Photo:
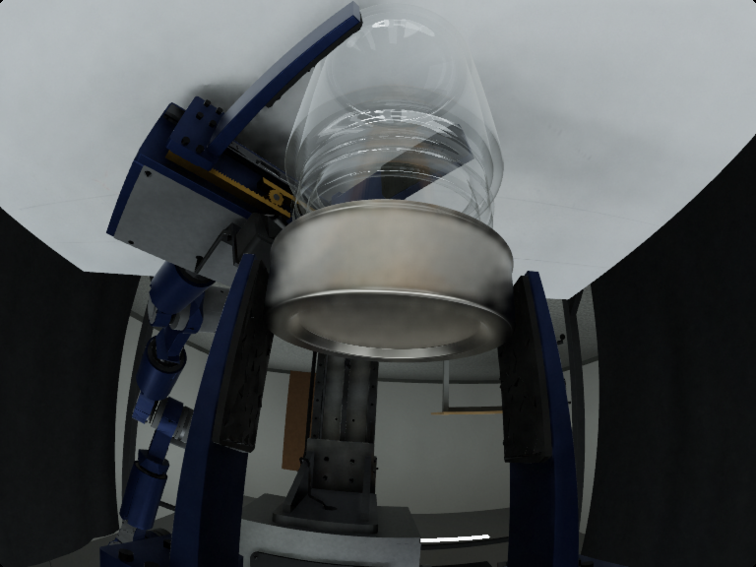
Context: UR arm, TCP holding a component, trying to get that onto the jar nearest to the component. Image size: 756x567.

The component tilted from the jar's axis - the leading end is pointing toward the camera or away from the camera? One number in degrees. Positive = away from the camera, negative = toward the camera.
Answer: 1.1

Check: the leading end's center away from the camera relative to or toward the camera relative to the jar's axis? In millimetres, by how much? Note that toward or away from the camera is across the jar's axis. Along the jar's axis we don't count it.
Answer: Away, 6.1 mm

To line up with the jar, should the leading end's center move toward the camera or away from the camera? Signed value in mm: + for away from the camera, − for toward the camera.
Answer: -6.1
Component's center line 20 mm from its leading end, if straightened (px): (388, 338)
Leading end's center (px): (391, 274)
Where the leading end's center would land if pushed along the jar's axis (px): (392, 248)
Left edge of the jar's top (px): (293, 235)
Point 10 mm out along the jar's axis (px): (390, 268)
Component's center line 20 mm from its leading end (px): (388, 338)
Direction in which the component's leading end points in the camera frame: [0.06, -0.91, 0.41]
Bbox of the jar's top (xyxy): [292, 168, 492, 279]
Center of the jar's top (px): (391, 238)
